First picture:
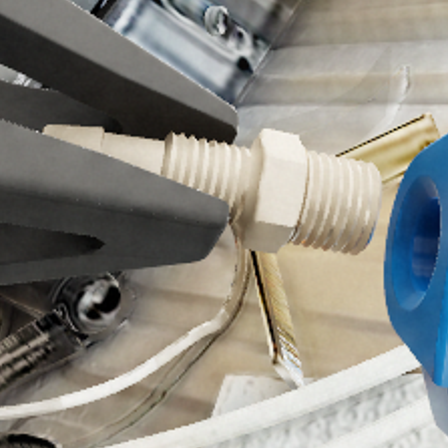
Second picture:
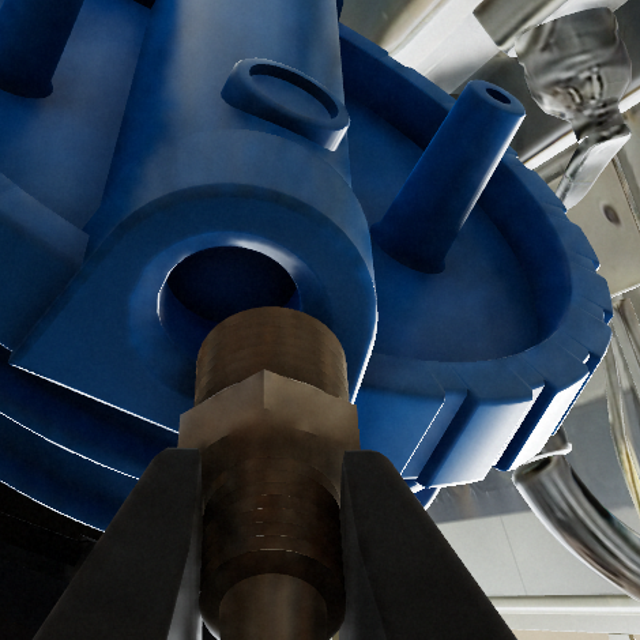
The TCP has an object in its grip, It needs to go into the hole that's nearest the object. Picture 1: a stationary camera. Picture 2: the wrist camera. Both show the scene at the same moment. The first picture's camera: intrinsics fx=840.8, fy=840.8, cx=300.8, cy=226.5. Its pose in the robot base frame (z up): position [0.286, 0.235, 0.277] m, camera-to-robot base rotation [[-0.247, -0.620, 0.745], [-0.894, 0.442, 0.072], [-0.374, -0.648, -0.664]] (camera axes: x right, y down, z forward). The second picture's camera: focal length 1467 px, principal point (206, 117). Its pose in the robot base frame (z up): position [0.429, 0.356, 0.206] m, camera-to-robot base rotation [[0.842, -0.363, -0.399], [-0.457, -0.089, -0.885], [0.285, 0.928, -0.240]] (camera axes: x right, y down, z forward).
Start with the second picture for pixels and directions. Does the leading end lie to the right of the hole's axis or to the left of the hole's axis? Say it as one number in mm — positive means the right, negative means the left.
+4.1

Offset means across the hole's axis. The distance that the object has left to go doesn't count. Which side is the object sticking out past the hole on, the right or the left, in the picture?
right

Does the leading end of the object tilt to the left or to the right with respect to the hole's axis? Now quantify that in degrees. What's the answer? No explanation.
left, 1°

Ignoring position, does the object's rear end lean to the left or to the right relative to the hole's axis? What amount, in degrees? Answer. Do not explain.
right, 1°

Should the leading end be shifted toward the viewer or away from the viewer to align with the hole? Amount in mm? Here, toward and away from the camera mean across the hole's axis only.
away, 0.2 mm

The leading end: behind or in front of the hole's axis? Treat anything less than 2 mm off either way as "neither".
neither

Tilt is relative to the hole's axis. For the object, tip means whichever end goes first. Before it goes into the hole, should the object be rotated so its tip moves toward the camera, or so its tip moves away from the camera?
It should be rotated so its tip moves away from the camera.

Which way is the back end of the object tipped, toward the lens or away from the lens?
Away from the lens

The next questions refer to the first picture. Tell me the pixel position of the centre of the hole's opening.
(414, 243)

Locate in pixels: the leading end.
(365, 209)

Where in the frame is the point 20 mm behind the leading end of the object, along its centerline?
(227, 183)

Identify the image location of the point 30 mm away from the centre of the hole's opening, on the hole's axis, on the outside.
(202, 213)

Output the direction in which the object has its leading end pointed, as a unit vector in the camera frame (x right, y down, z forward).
[0.95, 0.17, 0.25]

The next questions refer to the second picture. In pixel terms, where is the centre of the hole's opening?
(228, 320)

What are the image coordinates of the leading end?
(271, 363)

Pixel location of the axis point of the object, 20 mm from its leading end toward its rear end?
(272, 521)

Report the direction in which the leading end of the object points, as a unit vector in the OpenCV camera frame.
[0.03, -0.47, 0.88]

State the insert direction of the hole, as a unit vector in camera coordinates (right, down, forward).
[0.05, -0.40, 0.91]

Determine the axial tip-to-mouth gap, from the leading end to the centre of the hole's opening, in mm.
7.2 mm

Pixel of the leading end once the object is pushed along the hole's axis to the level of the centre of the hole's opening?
(272, 320)

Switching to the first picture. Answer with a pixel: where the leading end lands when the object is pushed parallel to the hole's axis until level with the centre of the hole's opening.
(414, 216)
